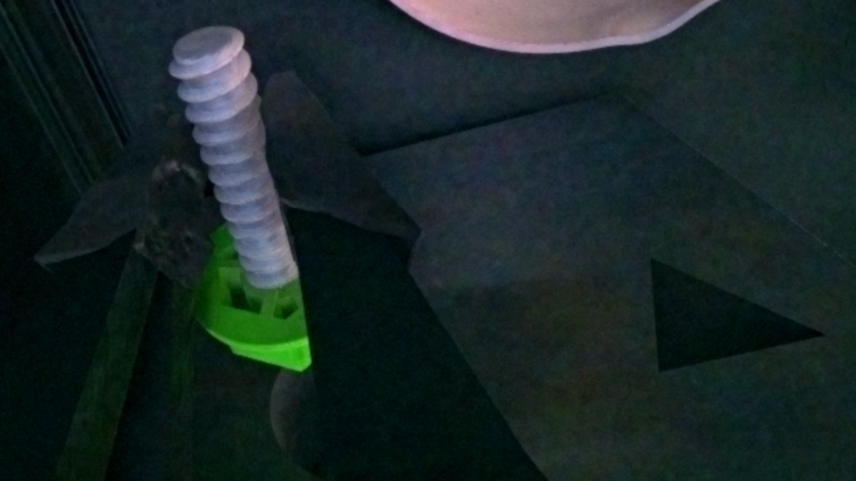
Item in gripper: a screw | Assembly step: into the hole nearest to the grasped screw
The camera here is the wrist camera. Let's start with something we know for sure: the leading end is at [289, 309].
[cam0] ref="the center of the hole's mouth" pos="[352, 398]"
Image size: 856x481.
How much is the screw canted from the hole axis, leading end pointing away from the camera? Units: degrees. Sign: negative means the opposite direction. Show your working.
If it were straight, the screw would be seen about 44° from end-on
It's seen about 39° from end-on
Its back end leans 44 - 39 = 5° nearer to the camera, so its leading end points further from the camera
=> 5

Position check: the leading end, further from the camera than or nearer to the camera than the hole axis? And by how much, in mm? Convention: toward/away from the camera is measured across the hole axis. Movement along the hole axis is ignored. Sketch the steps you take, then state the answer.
Leading end at [289, 309], hole at [352, 398]
Gap along the axis ≈ 26.3 mm
Pushed straight in, it lands at [317, 397]
Its miss has a component of 9.7 px further from the camera
Scale that way ≈ 4.32 px/mm
Offset = 9.7 / 4.32 = 2.2 mm
=> further, 2.2 mm
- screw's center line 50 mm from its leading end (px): [220, 97]
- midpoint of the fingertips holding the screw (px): [234, 106]
